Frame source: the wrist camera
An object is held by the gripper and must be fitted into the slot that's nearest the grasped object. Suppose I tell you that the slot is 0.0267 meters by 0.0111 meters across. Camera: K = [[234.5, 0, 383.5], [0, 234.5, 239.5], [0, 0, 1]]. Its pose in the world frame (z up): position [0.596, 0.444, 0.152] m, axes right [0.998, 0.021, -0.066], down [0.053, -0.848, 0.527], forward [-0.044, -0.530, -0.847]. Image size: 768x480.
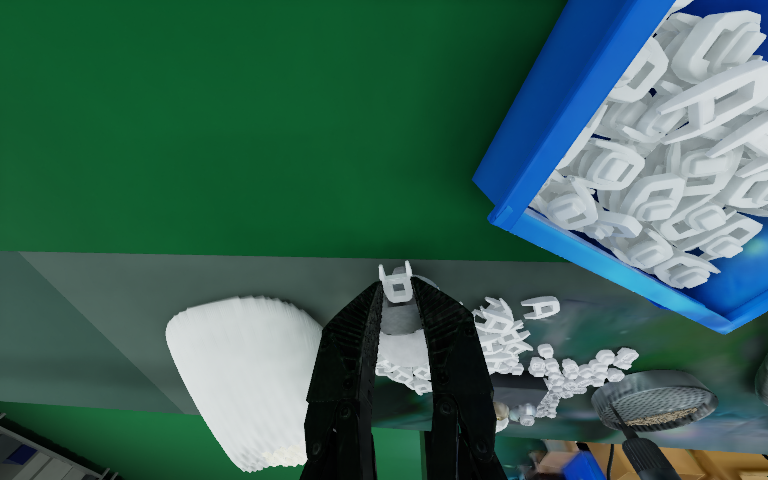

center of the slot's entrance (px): [401, 300]
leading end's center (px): [401, 299]
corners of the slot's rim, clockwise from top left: [384, 297], [418, 292], [419, 303], [383, 308]
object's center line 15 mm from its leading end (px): [397, 282]
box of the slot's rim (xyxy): [383, 292, 419, 308]
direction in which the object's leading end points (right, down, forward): [0.21, 0.91, 0.36]
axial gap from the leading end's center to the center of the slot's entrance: 2.3 mm
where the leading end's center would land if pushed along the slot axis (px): [401, 301]
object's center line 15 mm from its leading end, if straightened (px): [397, 284]
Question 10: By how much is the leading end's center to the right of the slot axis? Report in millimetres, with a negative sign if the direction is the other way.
0.0
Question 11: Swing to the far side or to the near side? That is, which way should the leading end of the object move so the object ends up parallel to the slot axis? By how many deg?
9 deg to the far side
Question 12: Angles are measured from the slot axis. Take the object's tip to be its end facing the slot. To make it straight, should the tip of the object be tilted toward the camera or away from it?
The tip should be tilted 9° away from the camera.
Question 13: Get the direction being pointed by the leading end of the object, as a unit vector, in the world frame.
[0.24, -0.96, 0.16]
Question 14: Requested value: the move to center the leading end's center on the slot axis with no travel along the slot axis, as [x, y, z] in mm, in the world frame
[-0.3, -0.1, -1.5]
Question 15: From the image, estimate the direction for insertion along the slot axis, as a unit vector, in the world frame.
[0.25, -0.97, 0.00]
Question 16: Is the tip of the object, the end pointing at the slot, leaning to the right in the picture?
No
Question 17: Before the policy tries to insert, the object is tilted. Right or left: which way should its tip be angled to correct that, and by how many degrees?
Right, 2 degrees
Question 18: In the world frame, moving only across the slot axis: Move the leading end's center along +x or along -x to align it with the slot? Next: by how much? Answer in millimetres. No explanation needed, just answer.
0.3 mm -x
